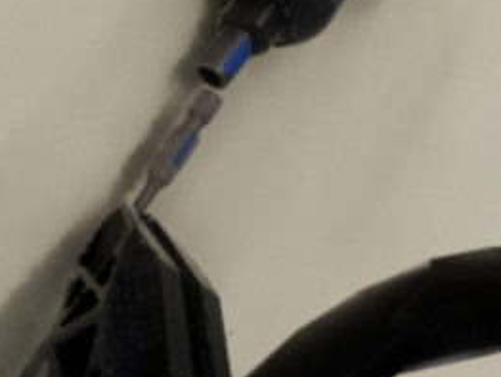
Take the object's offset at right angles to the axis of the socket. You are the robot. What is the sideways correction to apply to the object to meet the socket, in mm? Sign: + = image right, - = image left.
-3.5 mm
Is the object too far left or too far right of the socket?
right
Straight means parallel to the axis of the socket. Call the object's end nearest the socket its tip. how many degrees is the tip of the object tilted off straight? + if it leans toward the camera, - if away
+6°
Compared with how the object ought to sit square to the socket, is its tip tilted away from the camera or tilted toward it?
Toward it
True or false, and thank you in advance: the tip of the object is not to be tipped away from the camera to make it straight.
False
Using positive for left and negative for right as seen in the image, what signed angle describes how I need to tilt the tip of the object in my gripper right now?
-4°
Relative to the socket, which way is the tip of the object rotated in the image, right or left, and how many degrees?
Left, 4 degrees
